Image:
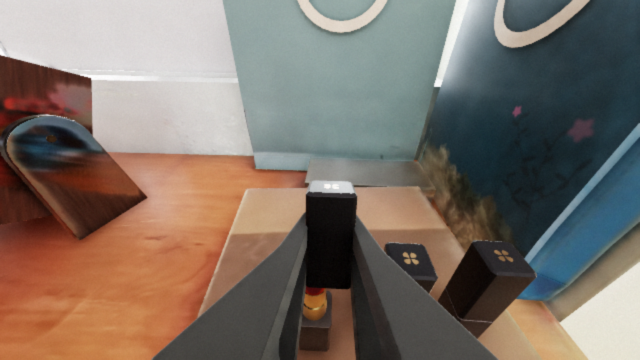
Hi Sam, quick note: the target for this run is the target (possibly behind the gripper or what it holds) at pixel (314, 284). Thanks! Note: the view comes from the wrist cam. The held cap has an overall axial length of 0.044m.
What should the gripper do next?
Swing the held cap's rear end 18.9° nearer to the camera, pivoting on its bottom. Move the held cap 7.0 mm to the left and 2.2 mm further from the camera. Then push it straight on.
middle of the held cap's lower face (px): [328, 272]
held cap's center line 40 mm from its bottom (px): [331, 194]
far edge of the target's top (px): [314, 273]
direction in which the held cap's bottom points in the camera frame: [-0.02, 0.97, 0.26]
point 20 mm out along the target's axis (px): [314, 260]
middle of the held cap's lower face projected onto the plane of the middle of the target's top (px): [327, 288]
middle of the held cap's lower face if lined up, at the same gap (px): [314, 268]
